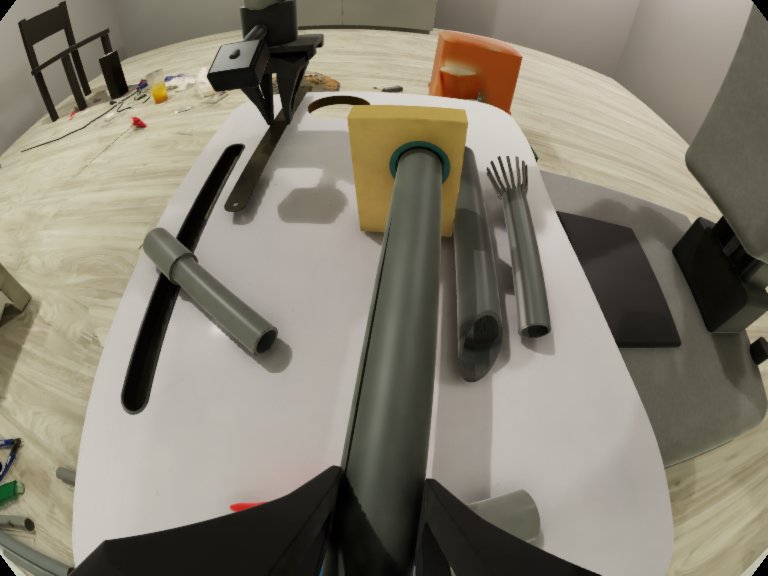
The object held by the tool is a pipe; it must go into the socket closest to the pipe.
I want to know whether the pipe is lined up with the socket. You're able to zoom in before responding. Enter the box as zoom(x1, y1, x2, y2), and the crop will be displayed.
zoom(340, 110, 560, 330)
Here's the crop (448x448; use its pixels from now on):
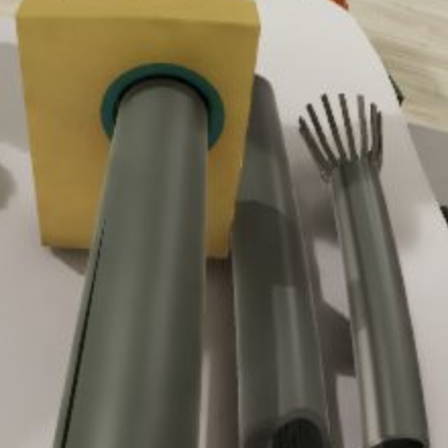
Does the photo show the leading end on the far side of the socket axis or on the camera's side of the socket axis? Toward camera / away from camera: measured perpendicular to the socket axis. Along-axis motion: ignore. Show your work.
Leading end at (162, 116), socket at (162, 117)
Gap along the axis ≈ 2.3 mm
Pushed straight in, it lands at (162, 112)
Its miss has a component of 4.2 px towards the camera
Scale that way ≈ 2.63 px/mm
Offset = 4.2 / 2.63 = 1.6 mm
Answer: camera's side
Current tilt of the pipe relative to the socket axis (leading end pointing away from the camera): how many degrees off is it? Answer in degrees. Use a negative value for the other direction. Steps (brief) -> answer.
Leading end at (162, 116)
50 mm back along its center line: (152, 218)
If it were straight, that would be at (155, 222)
The difference has a component of 3.3 px towards the camera
At about 2.91 px/mm, that's 3.3 / 2.91 = 1.1 mm
Its back end leans asin(1.1 / 50) = 1° that way, so its leading end points away from the camera
Answer: 1
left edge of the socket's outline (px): (112, 113)
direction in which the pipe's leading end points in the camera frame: [0.13, -0.79, 0.59]
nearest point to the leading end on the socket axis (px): (162, 120)
